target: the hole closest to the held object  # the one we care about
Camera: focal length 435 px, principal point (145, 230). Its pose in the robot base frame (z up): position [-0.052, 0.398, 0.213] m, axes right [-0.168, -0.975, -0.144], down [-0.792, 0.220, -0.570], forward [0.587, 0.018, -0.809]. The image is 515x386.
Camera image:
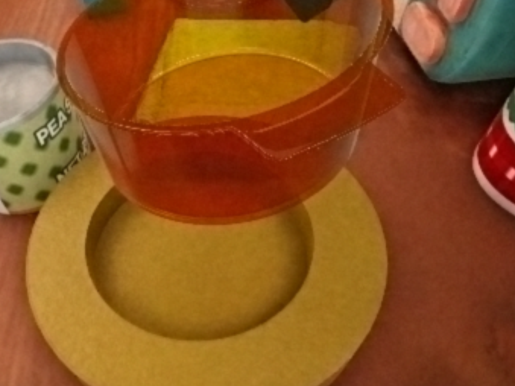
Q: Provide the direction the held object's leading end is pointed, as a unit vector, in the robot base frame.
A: [-0.03, -0.08, -1.00]
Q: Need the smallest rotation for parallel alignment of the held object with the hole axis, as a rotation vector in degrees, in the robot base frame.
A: [5, -2, 0]
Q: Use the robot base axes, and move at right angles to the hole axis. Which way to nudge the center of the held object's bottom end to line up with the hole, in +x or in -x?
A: -x
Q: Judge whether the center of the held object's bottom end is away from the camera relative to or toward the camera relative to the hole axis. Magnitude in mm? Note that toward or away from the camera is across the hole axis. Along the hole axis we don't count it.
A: away, 16.1 mm
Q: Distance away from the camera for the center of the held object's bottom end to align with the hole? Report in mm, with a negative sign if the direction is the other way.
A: -16.1
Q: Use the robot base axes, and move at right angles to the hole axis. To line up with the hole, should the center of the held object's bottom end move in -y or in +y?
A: +y
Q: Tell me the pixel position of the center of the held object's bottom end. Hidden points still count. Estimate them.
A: (222, 126)
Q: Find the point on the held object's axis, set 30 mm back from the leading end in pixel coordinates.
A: (212, 44)
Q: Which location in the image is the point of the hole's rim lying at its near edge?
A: (197, 341)
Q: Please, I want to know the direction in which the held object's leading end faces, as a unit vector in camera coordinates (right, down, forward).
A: [0.23, 0.58, 0.78]
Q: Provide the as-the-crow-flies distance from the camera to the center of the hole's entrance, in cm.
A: 17.1 cm
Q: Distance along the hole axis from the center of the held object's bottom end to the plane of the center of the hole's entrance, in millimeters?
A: 38.6 mm
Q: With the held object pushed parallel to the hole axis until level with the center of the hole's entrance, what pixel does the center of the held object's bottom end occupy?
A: (222, 198)
